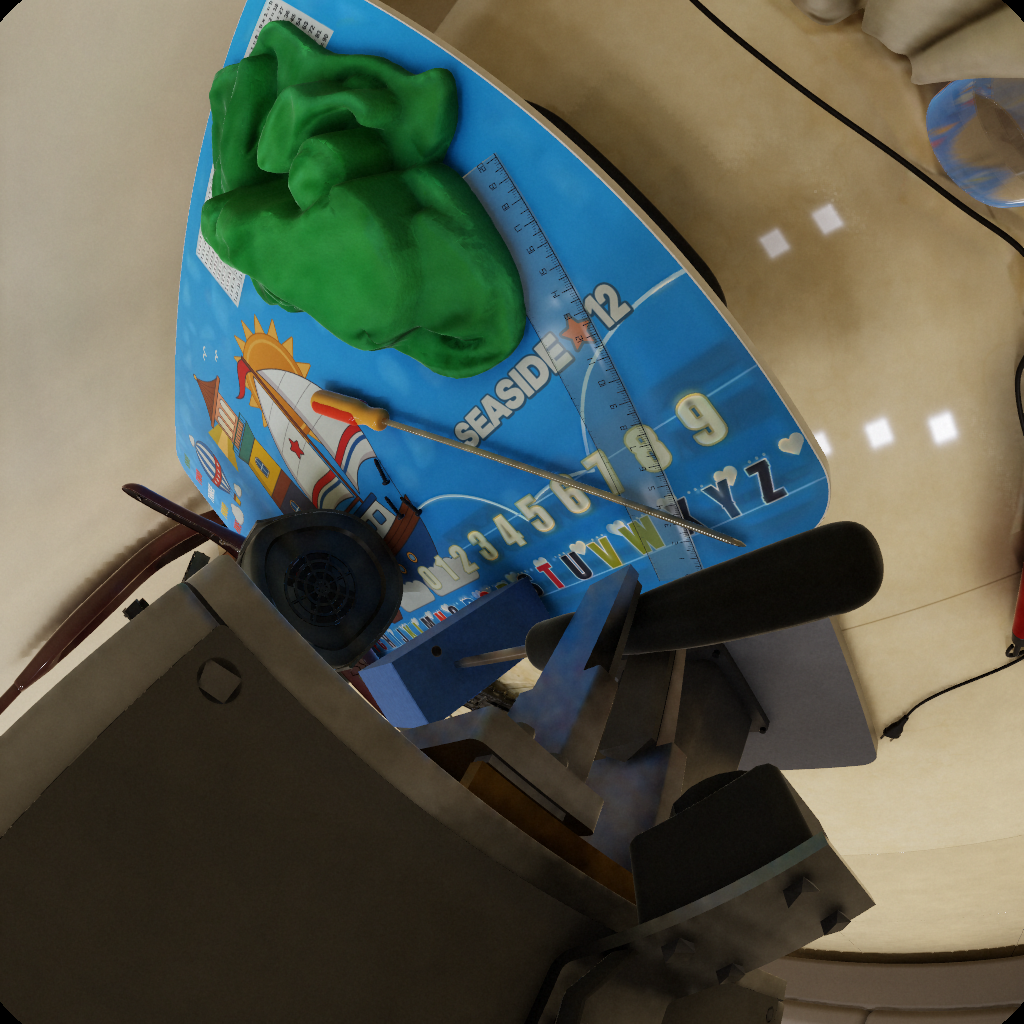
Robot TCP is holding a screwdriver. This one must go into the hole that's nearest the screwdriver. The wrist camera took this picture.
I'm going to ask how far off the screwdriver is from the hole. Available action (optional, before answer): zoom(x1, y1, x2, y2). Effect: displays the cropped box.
zoom(400, 630, 500, 730)
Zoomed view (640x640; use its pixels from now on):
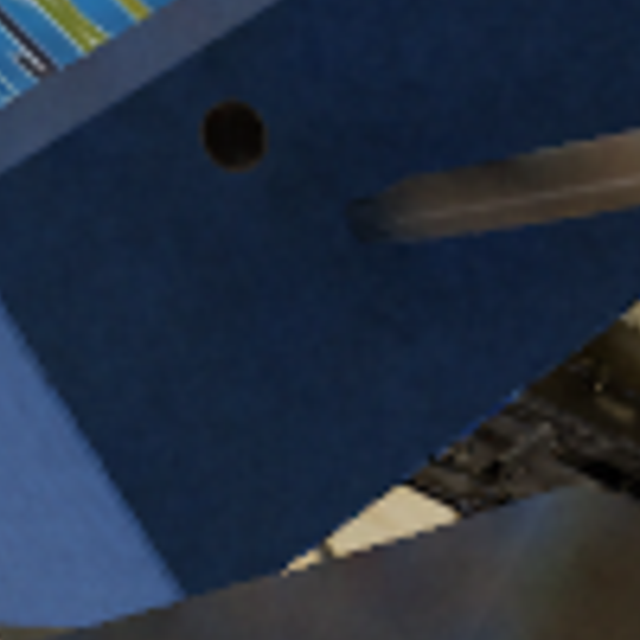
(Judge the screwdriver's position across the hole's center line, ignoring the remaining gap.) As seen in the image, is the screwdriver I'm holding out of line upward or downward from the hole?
downward
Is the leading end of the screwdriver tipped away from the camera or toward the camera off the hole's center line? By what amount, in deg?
2° away
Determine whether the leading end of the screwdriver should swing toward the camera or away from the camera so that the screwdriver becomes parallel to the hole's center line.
toward
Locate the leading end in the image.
[351, 219]
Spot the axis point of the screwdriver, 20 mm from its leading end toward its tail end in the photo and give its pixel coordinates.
[475, 199]
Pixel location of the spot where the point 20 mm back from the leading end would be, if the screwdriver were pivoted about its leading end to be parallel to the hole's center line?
[483, 189]
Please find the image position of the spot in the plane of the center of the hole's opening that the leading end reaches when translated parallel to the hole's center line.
[257, 240]
